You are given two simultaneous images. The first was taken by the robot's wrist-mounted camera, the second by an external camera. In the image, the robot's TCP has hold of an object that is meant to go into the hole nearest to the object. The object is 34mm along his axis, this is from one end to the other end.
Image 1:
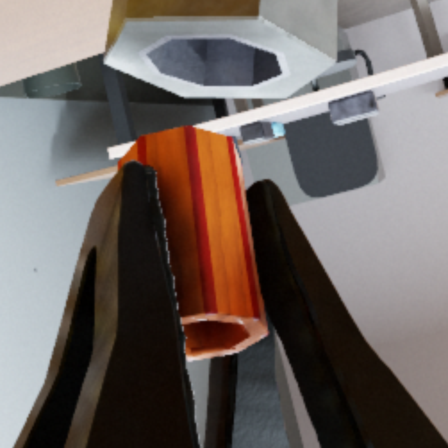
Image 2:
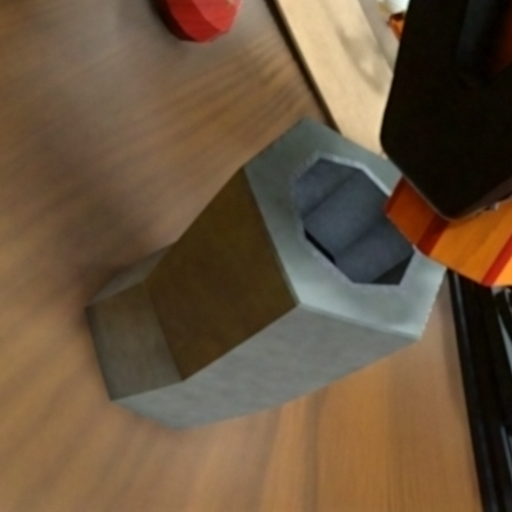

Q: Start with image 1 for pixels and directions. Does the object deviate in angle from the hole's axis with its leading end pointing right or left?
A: Left

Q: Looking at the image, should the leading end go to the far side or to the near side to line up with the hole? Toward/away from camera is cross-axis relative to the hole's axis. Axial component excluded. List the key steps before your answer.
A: Image 1: leading end at (180, 161), hole at (215, 64)
Image 2: leading end at (456, 237), hole at (357, 220)
Let g be the gap along the axis, d the offset away from image 1's camera, and s the offset to the right in image 1
s ≈ -4.5 mm
In image 1 it looks 18.1 mm out along the axis: 0.93 g + 0.36 d + 0.01 s = 18.1
In image 2 it looks 10.1 mm across the axis (down is positive): 1.0 d + 0.08 s = 10.1
Solving: g = 15.5 mm, d = 10.5 mm
=> Near side

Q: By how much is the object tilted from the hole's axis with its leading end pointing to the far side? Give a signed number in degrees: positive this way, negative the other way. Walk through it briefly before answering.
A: If it were straight, the object would be seen about 77° from end-on
It's seen about 56° from end-on
Its tail end leans 77 - 56 = 21° to the near side, so its leading end points to the far side
=> 21

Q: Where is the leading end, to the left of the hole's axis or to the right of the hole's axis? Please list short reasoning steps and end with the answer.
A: Leading end at (180, 161), hole at (215, 64)
Gap along the axis ≈ 15.4 mm
Pushed straight in, it lands at (188, 81)
Its miss has a component of 24.8 px left
Scale that way ≈ 5.52 px/mm
Offset = 24.8 / 5.52 = 4.5 mm
=> Left

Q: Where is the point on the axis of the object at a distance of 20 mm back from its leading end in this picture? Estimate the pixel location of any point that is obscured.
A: (190, 260)

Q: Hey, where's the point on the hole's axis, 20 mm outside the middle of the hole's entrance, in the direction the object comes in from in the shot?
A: (204, 177)

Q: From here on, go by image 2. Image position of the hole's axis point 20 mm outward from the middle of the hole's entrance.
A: (444, 150)

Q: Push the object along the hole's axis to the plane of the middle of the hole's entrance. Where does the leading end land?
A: (384, 285)
